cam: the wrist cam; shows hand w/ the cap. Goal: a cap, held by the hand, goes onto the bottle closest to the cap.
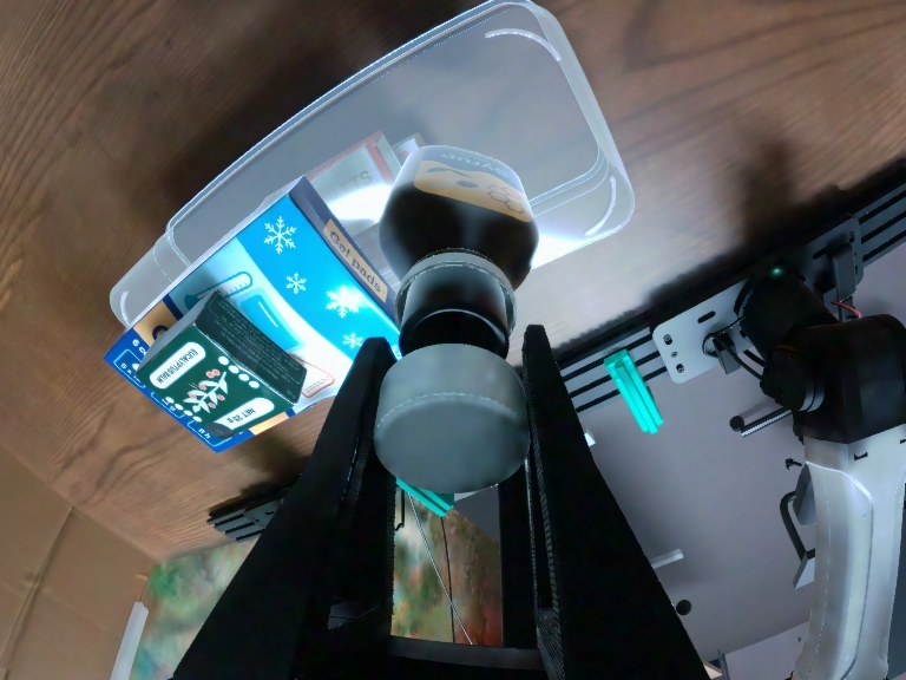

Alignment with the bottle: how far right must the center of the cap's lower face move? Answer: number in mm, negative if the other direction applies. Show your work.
Leading end at (452, 401), bottle at (453, 348)
Gap along the axis ≈ 11.4 mm
Pushed straight on, it lands at (453, 365)
Its miss has a component of 0.7 px right
Scale that way ≈ 4.44 px/mm
Offset = 0.7 / 4.44 = 0.2 mm
=> -0.2
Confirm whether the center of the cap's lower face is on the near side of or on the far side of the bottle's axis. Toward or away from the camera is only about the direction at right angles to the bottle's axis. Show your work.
Leading end at (452, 401), bottle at (453, 348)
Gap along the axis ≈ 11.4 mm
Pushed straight on, it lands at (453, 365)
Its miss has a component of 17.8 px to the far side
Scale that way ≈ 3.43 px/mm
Offset = 17.8 / 3.43 = 5.2 mm
=> Far side
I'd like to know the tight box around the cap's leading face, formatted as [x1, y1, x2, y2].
[380, 342, 524, 448]
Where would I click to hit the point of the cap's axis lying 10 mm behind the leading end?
(451, 436)
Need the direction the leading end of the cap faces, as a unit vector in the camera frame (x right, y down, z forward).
[0.01, -0.59, 0.80]
